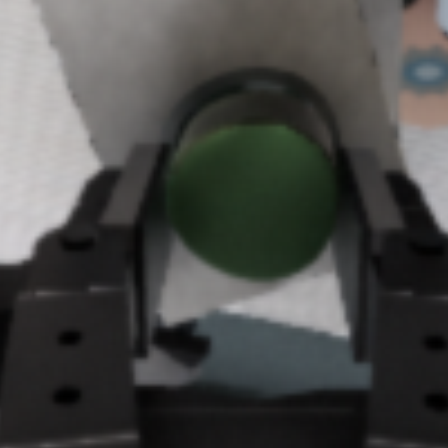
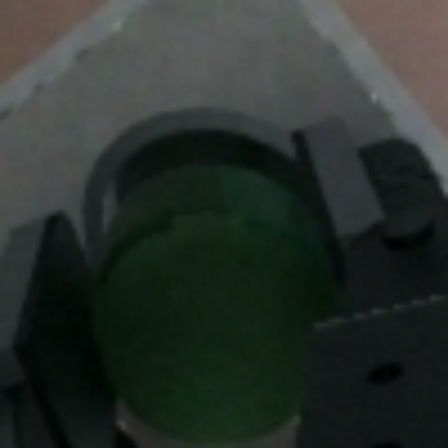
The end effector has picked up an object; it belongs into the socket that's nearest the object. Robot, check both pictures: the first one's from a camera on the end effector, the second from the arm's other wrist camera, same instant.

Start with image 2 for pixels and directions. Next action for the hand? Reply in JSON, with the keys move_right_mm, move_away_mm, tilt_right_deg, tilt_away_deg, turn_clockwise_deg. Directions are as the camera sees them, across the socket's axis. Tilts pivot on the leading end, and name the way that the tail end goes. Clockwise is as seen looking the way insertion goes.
{"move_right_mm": -0.4, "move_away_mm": -1.7, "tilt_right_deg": -4, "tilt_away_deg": 3, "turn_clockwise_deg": 0}
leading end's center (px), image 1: [257, 161]
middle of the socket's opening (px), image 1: [251, 155]
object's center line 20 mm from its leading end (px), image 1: [256, 208]
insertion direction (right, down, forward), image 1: [-0.08, -0.25, 0.97]
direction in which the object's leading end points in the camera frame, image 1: [0.01, -0.26, 0.96]
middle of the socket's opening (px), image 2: [213, 234]
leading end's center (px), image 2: [211, 270]
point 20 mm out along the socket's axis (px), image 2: [203, 304]
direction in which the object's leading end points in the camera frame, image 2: [0.05, -0.18, 0.98]
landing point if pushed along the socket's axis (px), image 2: [214, 246]
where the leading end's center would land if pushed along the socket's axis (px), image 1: [254, 147]
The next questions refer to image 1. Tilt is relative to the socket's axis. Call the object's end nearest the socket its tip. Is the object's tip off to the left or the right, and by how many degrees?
The right, 6°
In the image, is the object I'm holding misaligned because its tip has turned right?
Yes
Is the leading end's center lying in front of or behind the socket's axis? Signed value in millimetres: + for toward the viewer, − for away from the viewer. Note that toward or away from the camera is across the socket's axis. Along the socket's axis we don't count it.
+1.6
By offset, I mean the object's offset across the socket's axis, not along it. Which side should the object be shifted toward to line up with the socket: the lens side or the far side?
the far side
